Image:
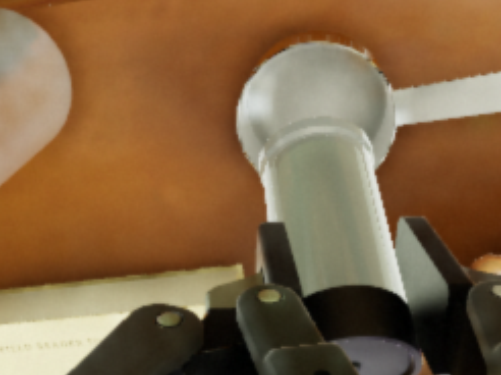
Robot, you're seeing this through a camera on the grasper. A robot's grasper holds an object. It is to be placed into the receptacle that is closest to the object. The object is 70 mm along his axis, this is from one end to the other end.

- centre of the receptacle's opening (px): (315, 122)
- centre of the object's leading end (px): (314, 159)
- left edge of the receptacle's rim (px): (239, 122)
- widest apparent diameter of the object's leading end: 114 px
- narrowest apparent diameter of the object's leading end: 80 px
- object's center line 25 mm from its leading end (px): (326, 223)
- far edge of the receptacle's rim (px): (314, 193)
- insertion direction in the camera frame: [0.13, -0.42, 0.90]
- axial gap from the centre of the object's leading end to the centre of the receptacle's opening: 38 mm
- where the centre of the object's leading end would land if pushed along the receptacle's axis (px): (315, 122)
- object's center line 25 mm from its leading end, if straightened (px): (314, 190)

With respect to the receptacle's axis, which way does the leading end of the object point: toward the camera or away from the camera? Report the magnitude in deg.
toward, 25 degrees

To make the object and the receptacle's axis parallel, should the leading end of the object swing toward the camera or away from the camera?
away

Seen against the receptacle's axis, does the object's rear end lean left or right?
right

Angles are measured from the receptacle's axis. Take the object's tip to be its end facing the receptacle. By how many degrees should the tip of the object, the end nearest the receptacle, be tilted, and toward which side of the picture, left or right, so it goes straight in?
8° to the right
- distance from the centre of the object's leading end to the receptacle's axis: 0 mm
